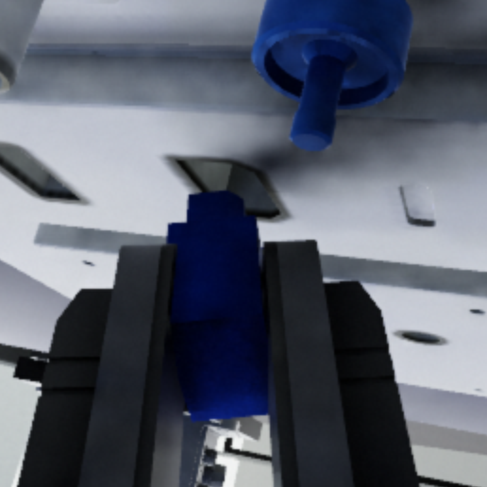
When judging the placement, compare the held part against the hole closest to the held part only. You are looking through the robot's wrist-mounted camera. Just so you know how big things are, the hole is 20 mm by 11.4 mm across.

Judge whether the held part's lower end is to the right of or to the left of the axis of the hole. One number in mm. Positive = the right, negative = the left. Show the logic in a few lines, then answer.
Leading end at [223, 232], hole at [233, 192]
Gap along the axis ≈ 6.8 mm
Pushed straight in, it lands at [232, 192]
Its miss has a component of 0.4 px to the left
Scale that way ≈ 6.51 px/mm
Offset = 0.4 / 6.51 = 0.1 mm
=> -0.1
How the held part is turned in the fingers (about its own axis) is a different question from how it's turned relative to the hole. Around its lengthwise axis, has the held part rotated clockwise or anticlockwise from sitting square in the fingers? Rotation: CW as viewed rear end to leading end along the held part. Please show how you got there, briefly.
Across its leading end, its midline runs from [197, 235] to [249, 229]
Square in the fingers, that would run from [196, 233] to [249, 231]
So it's rolled about 6° anticlockwise
=> anticlockwise
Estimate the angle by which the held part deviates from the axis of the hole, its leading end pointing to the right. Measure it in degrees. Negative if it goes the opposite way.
-10
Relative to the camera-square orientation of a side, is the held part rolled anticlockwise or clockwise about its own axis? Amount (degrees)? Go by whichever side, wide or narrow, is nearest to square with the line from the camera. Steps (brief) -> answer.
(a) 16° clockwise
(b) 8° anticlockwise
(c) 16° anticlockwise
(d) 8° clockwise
Across its leading end, its midline runs from [197, 235] to [249, 229]
Square to the camera, that would run from [196, 233] to [249, 232]
So it's rolled about 8° anticlockwise
=> b
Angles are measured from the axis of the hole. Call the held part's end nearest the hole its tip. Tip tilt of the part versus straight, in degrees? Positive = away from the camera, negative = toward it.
+30°
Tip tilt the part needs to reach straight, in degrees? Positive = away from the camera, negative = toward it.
-30°
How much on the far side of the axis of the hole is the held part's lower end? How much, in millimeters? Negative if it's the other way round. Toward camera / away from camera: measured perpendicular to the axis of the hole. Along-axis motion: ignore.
0.0
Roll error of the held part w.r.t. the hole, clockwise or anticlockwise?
clockwise
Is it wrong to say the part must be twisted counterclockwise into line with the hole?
No
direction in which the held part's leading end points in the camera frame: [-0.06, -0.68, 0.73]
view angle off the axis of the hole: 69°
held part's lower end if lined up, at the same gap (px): [223, 232]
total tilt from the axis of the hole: 31°
